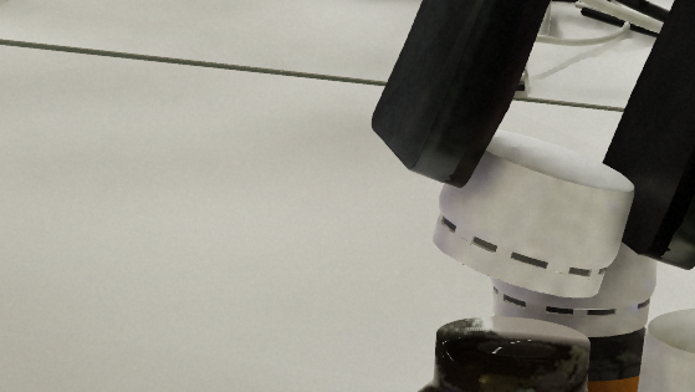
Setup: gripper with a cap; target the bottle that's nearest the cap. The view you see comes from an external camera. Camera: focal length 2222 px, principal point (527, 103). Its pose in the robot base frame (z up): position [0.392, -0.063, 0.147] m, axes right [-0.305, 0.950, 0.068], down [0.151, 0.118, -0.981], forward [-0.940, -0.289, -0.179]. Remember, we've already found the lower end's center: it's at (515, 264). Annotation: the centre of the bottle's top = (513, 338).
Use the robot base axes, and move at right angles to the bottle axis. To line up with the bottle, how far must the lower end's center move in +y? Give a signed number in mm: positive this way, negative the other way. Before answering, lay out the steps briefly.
Move right ≈ 0.4 mm, along [-0.29, 0.96, 0.00]
Move away from the camera ≈ -2.3 mm, along [-0.96, -0.29, 0.00]
y: 0.4 × 0.96 + -2.3 × -0.29 = 1.1 mm
Final answer: 1.1
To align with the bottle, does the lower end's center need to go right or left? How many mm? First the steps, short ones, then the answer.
Lower end at (515, 264), bottle at (513, 338)
Gap along the axis ≈ 8.3 mm
Pushed straight on, it lands at (510, 332)
Its miss has a component of 3.3 px left
Scale that way ≈ 8.45 px/mm
Offset = 3.3 / 8.45 = 0.4 mm
Final answer: 0.4 mm right
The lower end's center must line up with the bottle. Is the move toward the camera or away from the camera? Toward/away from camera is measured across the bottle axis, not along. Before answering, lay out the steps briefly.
Lower end at (515, 264), bottle at (513, 338)
Gap along the axis ≈ 8.3 mm
Pushed straight on, it lands at (510, 332)
Its miss has a component of 5.5 px away from the camera
Scale that way ≈ 2.39 px/mm
Offset = 5.5 / 2.39 = 2.3 mm
Final answer: Toward
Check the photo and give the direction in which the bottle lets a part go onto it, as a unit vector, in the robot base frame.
[0.00, 0.00, -1.00]
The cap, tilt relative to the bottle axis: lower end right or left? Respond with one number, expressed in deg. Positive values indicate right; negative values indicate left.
-14
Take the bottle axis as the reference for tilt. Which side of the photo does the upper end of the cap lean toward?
The right.
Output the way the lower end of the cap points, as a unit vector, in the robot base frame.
[0.09, -0.23, -0.97]
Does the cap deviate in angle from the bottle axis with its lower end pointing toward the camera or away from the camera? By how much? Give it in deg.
1 deg toward
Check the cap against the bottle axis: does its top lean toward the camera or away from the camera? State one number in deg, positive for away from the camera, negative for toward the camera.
1
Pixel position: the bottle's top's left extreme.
(435, 332)
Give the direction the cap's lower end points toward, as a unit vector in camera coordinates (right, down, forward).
[-0.31, 0.94, 0.15]
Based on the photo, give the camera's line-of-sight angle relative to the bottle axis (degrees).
74
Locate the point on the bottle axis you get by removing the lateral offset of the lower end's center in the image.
(518, 270)
